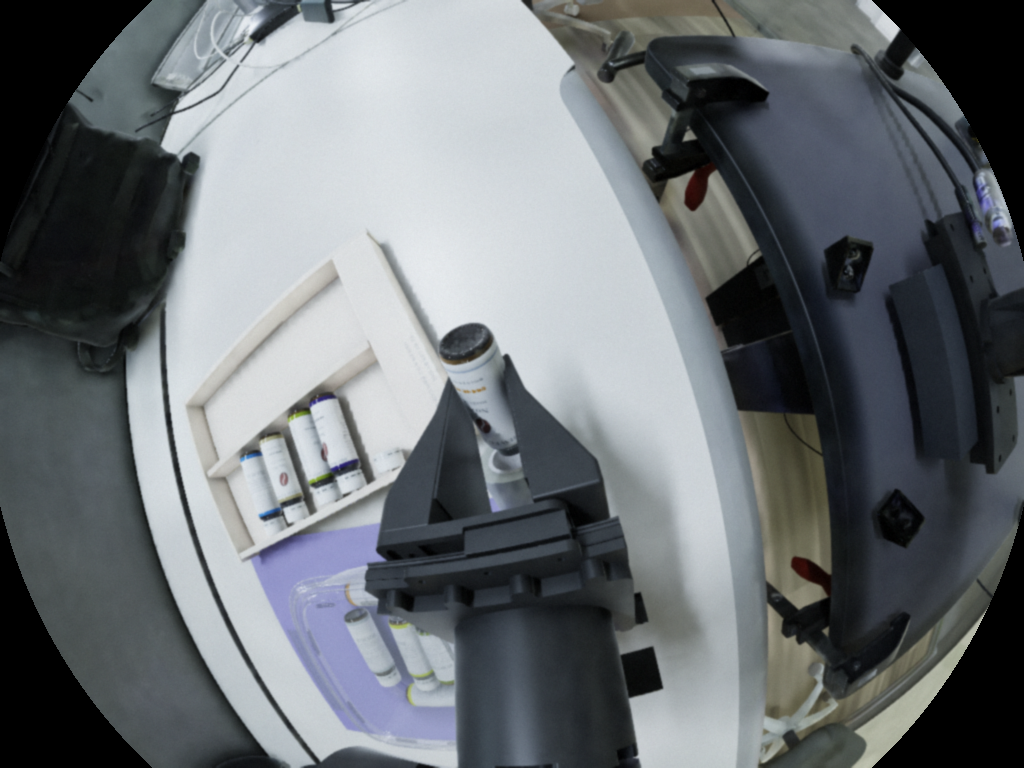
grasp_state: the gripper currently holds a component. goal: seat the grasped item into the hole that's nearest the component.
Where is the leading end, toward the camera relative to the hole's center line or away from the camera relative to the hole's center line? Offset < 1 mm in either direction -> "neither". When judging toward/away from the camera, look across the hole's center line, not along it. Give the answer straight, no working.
Toward
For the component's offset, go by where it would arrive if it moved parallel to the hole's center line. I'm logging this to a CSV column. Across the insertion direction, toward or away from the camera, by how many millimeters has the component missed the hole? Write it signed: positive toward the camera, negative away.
4.7
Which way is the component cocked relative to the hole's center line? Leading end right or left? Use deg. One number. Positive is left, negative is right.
1
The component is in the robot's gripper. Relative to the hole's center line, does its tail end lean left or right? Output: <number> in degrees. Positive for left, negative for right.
-1
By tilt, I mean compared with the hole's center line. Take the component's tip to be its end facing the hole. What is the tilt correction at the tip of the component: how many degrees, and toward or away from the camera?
20° toward the camera
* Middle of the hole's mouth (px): [516, 452]
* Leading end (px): [511, 442]
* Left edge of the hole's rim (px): [492, 464]
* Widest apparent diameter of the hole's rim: 54 px
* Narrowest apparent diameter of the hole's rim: 29 px
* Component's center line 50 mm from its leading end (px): [479, 374]
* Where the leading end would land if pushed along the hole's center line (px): [518, 456]
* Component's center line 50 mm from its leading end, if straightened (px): [469, 360]
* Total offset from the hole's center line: 4.7 mm
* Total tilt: 20°
